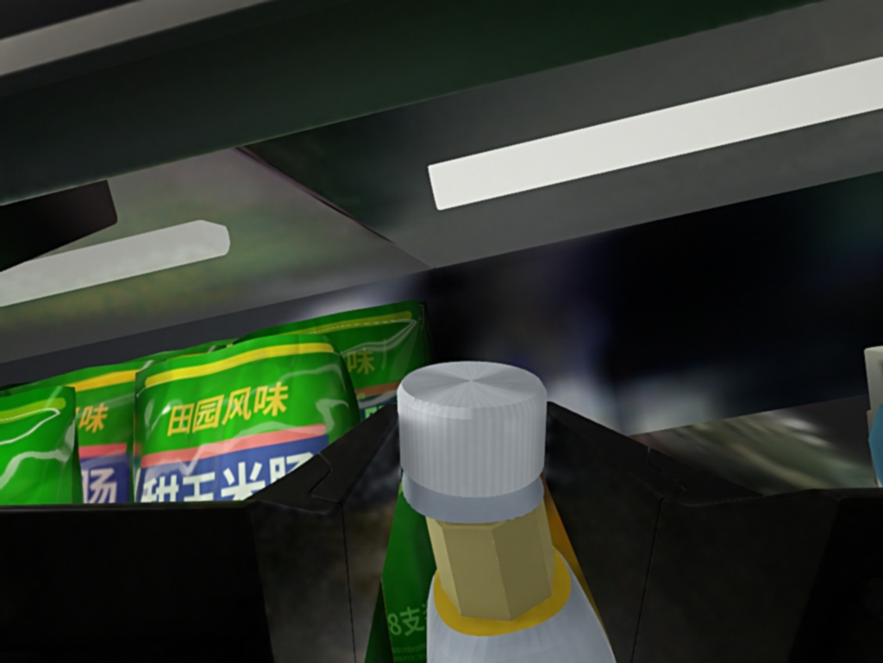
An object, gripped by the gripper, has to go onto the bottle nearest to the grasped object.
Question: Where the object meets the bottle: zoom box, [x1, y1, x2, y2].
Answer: [370, 360, 620, 610]
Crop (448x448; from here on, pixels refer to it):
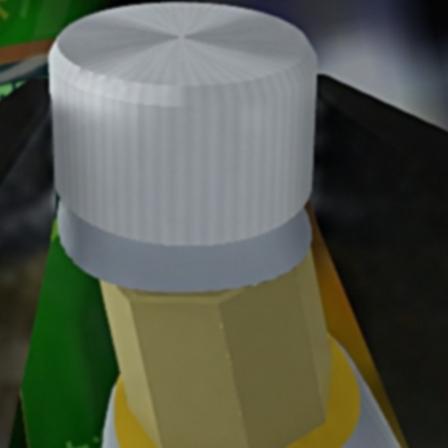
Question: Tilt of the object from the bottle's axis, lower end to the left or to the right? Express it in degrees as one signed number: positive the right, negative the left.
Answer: -11
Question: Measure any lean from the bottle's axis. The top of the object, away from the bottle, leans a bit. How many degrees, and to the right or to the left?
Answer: 11° to the right
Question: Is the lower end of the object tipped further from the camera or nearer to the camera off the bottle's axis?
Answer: further
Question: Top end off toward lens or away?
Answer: toward
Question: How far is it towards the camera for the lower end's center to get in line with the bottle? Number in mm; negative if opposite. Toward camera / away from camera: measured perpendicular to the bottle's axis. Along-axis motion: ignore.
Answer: -0.2
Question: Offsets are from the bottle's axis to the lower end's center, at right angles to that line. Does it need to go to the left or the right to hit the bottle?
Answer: right
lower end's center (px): (181, 209)
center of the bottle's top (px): (201, 241)
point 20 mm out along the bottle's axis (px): (174, 112)
